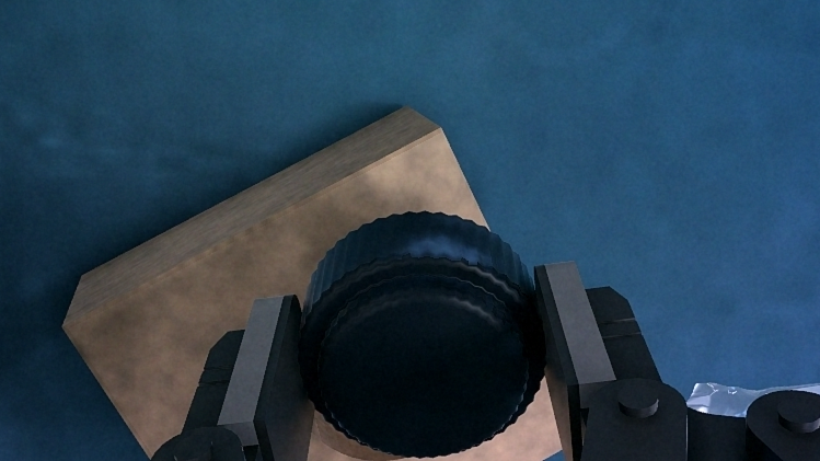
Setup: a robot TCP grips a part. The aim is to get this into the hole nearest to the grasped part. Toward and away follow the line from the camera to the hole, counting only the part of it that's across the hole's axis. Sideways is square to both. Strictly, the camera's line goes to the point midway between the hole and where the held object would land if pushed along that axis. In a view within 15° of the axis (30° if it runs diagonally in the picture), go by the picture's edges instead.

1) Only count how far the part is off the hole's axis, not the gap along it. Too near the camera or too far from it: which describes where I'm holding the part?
Too near the camera.

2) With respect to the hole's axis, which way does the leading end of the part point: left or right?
Right

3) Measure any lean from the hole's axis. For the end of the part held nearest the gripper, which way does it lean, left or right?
left

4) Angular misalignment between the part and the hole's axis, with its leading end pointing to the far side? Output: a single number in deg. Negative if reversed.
-7

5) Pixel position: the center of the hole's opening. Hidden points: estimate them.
x=389, y=371

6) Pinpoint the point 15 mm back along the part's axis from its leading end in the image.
x=421, y=362

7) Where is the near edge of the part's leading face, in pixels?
x=367, y=220

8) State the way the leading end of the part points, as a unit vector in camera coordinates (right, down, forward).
[-0.01, -0.47, 0.88]
